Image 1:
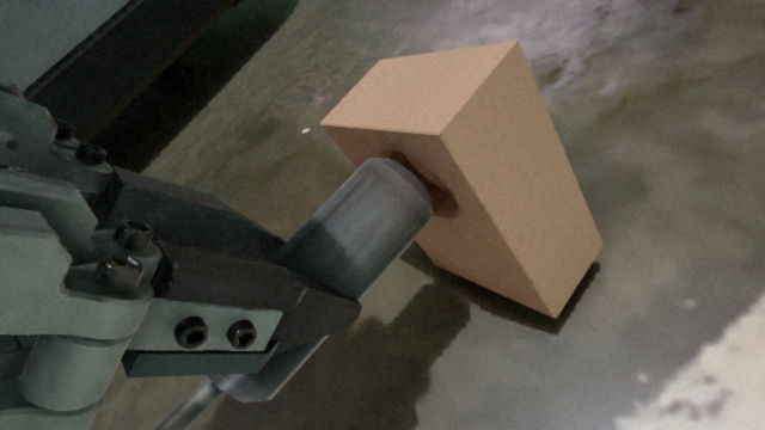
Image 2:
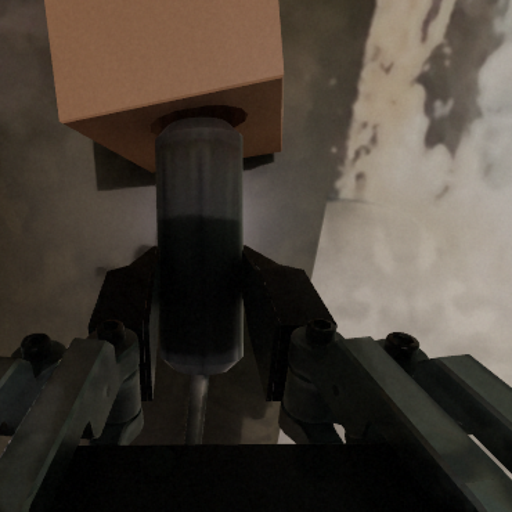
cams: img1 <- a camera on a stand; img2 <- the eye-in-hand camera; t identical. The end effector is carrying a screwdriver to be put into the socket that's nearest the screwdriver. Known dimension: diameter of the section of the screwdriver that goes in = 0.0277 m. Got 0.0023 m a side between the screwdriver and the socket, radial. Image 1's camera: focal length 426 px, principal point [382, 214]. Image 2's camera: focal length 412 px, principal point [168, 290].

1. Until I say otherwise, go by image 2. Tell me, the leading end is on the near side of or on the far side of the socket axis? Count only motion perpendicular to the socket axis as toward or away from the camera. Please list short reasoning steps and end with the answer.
Image 2: leading end at [198, 126], socket at [197, 123]
Image 1: leading end at [408, 180], socket at [417, 185]
Let g be the gap along the axis, d the offset away from image 2's camera, and s the offset to the right in image 2
s ≈ 0.2 mm
In image 2 it looks 0.7 mm out along the axis: 0.96 g + 0.28 d = 0.7
In image 1 it looks -3.3 mm across the axis (right is positive): 0.7 d + 0.71 s = -3.3
Solving: g = 2.2 mm, d = -4.9 mm
=> near side
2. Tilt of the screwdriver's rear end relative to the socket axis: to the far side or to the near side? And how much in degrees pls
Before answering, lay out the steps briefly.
If it were straight, the screwdriver would be seen about 74° from end-on
It's seen about 75° from end-on
Its rear end leans 75 - 74 = 1° to the far side, so its leading end points to the near side
=> far side, 1°
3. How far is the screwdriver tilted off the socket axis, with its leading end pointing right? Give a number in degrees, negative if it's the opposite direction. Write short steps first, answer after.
Leading end at [198, 126]
50 mm back along its center line: [198, 285]
If it were straight, that would be at [214, 284]
The difference has a component of 16.0 px left
At about 3.09 px/mm, that's 16.0 / 3.09 = 5.2 mm
Its rear end leans asin(5.2 / 50) = 6° that way, so its leading end points right
=> 6
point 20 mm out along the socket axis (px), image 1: [379, 232]
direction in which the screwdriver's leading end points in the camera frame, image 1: [0.68, -0.71, 0.17]
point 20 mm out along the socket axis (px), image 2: [203, 186]
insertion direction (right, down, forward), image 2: [-0.10, -0.99, -0.09]
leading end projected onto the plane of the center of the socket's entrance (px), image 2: [198, 118]
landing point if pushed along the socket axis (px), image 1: [412, 175]
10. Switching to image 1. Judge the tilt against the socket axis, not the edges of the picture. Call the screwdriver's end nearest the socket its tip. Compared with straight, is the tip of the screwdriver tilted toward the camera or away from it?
The tip is tilted 5° toward the camera.
